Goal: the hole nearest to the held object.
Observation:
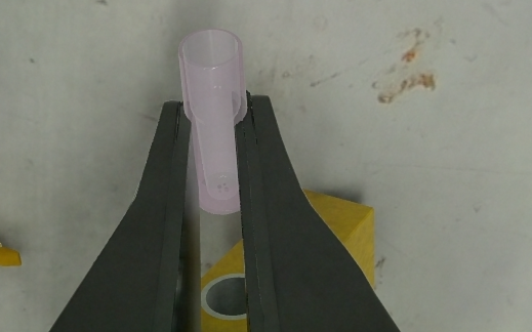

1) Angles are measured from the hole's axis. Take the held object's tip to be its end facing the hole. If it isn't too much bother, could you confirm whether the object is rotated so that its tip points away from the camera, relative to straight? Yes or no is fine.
Yes
